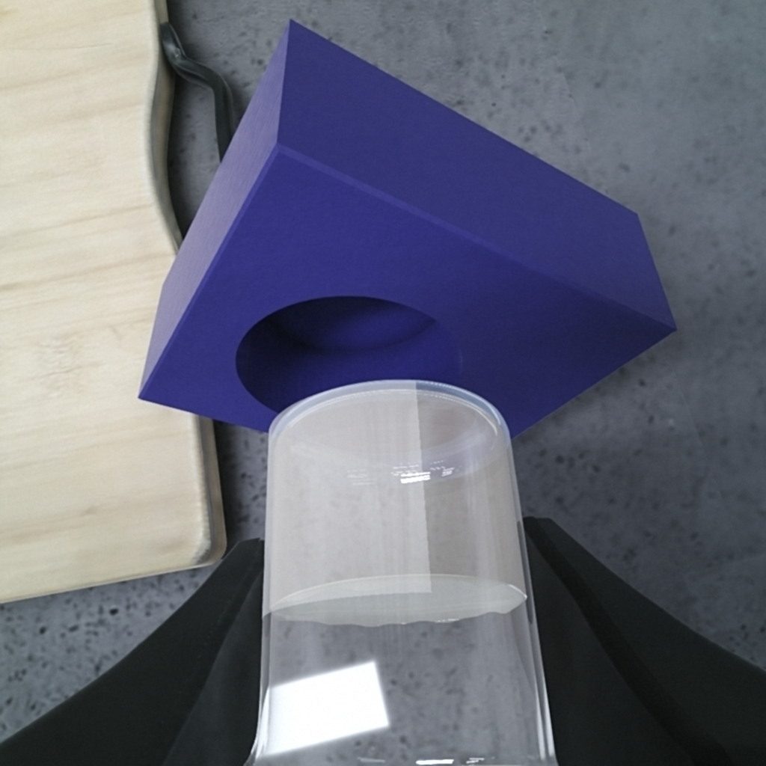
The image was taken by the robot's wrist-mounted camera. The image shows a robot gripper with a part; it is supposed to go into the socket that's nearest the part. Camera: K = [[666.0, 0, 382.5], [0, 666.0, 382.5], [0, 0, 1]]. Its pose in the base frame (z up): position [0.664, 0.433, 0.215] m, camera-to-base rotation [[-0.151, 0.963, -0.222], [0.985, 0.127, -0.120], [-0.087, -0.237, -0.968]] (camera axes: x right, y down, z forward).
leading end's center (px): (388, 422)
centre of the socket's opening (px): (349, 371)
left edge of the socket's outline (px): (236, 372)
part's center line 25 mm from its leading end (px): (395, 556)
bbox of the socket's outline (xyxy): [235, 295, 462, 428]
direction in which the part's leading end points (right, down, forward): [-0.04, -0.89, 0.45]
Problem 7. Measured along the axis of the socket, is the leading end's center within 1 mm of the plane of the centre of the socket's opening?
no
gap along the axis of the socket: 13.4 mm
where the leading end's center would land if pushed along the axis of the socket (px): (386, 364)
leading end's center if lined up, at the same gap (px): (349, 428)
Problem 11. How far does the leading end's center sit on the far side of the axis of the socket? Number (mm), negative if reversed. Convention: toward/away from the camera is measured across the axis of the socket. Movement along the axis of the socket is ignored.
-2.3
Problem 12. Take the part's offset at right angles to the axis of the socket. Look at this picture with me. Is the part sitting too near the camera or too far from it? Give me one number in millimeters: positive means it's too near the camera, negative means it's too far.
+2.3 mm
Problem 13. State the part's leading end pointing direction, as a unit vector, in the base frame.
[-0.95, -0.21, -0.22]
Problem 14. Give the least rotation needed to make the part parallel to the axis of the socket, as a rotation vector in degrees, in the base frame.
[2, -7, -1]
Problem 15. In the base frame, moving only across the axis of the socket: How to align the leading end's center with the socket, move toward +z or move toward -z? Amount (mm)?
1.4 mm -z
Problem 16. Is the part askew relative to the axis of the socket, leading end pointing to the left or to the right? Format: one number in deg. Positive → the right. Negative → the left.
-1
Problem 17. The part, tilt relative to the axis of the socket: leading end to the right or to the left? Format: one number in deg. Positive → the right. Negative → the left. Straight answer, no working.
-1
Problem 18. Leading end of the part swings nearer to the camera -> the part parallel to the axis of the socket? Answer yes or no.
no
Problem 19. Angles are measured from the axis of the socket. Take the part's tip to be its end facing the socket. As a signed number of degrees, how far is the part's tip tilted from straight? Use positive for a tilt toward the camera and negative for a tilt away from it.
+8°
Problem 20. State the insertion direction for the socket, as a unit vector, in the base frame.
[-0.92, -0.19, -0.35]
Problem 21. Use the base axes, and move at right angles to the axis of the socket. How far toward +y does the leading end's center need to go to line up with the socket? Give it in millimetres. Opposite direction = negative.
-7.4
